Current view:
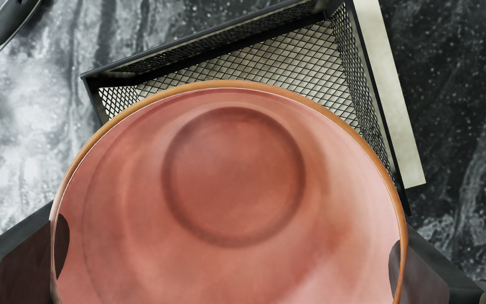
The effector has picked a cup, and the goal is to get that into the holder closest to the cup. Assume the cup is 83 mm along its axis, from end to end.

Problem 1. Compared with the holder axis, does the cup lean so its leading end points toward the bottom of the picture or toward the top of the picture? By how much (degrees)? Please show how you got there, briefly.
Leading end at [233, 178]
50 mm back along its center line: [230, 216]
If it were straight, that would be at [217, 220]
The difference has a component of 4.4 px toward the top of the picture
At about 3.38 px/mm, that's 4.4 / 3.38 = 1.3 mm
Its rear end leans asin(1.3 / 50) = 1° that way, so its leading end points toward the bottom of the picture
Answer: Down, 1 degree

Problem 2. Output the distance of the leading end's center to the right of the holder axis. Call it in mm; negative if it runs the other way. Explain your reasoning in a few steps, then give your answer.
Leading end at [233, 178], holder at [247, 147]
Gap along the axis ≈ 4.1 mm
Pushed straight in, it lands at [234, 175]
Its miss has a component of 12.9 px to the left
Scale that way ≈ 2.45 px/mm
Offset = 12.9 / 2.45 = 5.3 mm
Answer: -5.3

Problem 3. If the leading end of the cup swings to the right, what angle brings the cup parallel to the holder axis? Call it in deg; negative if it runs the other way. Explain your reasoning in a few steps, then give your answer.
Leading end at [233, 178]
50 mm back along its center line: [230, 216]
If it were straight, that would be at [217, 220]
The difference has a component of 12.7 px to the right
At about 3.52 px/mm, that's 12.7 / 3.52 = 3.6 mm
Its rear end leans asin(3.6 / 50) = 4° that way, so its leading end points to the left
Answer: +4

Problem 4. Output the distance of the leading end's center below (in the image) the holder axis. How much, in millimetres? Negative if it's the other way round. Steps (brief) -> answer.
Leading end at [233, 178], holder at [247, 147]
Gap along the axis ≈ 4.1 mm
Pushed straight in, it lands at [234, 175]
Its miss has a component of 28.5 px toward the bottom of the picture
Scale that way ≈ 2.41 px/mm
Offset = 28.5 / 2.41 = 11.8 mm
Answer: +11.8
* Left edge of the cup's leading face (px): [163, 177]
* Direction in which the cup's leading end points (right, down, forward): [0.00, -0.15, 0.99]
